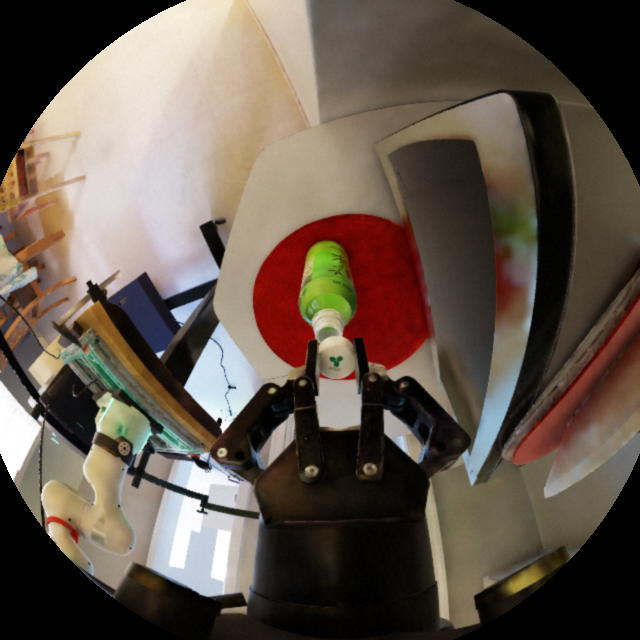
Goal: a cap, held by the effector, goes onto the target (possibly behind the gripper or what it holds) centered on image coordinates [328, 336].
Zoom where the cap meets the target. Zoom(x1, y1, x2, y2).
zoom(270, 290, 370, 390)
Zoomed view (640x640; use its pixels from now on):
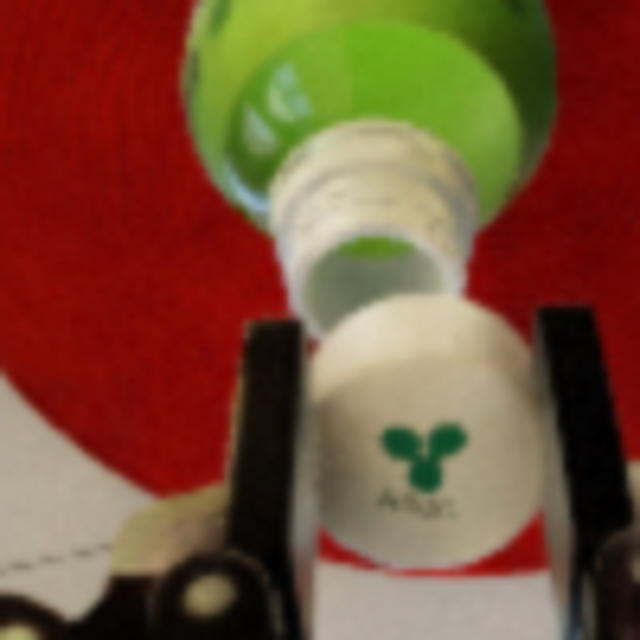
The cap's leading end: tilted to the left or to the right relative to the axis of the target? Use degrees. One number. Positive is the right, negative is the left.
1
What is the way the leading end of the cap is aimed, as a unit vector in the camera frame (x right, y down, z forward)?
[0.04, -0.33, 0.94]
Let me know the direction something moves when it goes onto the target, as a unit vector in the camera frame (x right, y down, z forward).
[0.02, -0.57, 0.82]
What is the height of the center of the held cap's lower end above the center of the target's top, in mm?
30.9 mm
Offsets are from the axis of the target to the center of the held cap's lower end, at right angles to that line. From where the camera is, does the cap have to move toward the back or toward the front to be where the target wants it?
back
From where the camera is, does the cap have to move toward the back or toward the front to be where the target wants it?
back
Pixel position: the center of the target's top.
(375, 294)
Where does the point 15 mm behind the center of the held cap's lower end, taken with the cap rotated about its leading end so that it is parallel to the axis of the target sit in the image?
(427, 485)
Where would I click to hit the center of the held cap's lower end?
(422, 399)
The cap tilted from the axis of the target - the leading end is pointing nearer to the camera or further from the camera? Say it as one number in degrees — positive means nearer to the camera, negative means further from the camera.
-15
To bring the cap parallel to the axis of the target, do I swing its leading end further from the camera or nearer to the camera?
nearer
